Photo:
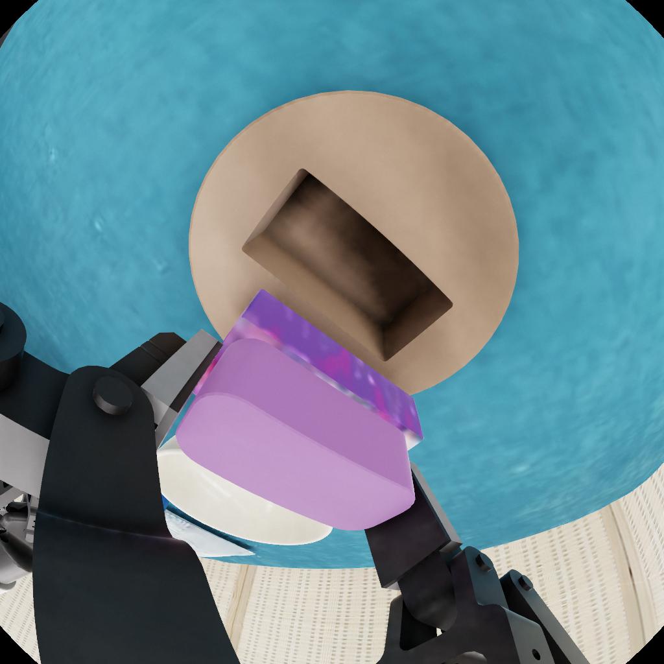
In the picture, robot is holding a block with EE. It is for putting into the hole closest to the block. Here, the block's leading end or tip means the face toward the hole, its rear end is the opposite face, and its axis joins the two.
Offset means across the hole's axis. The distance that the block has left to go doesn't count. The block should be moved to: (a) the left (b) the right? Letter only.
b
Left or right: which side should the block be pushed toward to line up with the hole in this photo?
right
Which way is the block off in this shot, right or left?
It's off to the left.
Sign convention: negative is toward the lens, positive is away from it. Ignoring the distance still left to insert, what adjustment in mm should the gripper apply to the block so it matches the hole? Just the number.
-32.4
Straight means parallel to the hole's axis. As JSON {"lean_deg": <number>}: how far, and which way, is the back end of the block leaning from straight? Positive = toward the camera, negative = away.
{"lean_deg": 5}
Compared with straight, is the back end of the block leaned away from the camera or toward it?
Toward the camera
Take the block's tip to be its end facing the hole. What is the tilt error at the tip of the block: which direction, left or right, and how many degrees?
Left, 3°
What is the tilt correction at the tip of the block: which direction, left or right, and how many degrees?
Right, 3°
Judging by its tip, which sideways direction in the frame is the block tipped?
Left
